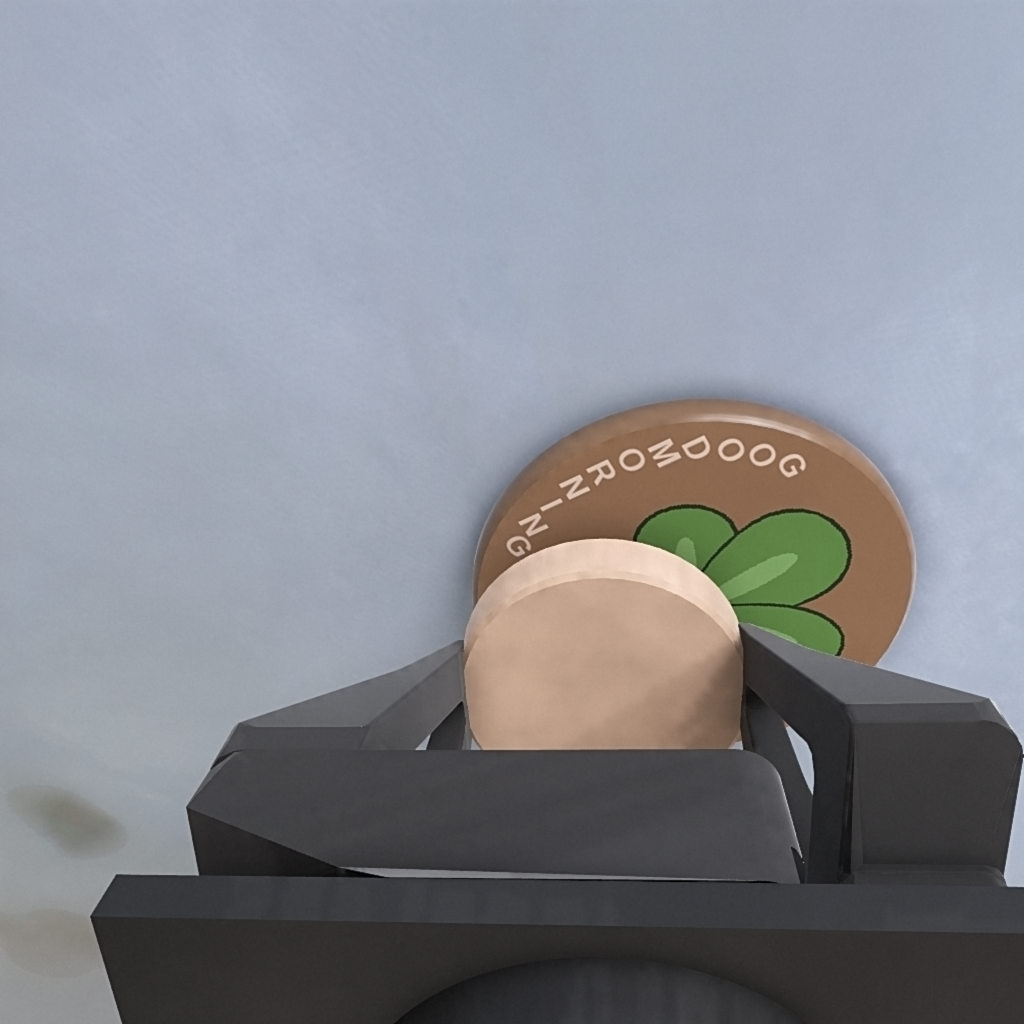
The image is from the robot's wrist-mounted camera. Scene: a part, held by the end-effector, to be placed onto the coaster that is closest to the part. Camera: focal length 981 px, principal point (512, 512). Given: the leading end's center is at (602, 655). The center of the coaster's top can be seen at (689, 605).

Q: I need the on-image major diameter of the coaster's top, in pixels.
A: 444
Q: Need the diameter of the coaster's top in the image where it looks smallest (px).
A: 330
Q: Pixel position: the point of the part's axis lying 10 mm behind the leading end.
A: (602, 685)
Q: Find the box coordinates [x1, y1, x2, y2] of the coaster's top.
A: [474, 417, 914, 750]
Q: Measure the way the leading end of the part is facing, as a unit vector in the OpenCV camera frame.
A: [0.07, -0.47, 0.88]
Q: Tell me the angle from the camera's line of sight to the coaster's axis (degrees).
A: 42
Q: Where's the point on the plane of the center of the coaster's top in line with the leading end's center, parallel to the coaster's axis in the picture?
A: (599, 592)
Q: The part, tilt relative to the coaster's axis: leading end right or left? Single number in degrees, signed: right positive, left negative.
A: 0
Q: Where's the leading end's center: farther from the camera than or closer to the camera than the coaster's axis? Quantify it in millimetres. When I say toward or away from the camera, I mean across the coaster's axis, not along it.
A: 6.1 mm closer
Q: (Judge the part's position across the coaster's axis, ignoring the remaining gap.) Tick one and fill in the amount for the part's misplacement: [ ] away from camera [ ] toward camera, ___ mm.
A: Toward camera, 6.1 mm
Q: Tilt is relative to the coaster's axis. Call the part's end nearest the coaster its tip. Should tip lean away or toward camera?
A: toward
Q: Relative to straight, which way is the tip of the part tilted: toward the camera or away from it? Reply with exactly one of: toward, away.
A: away
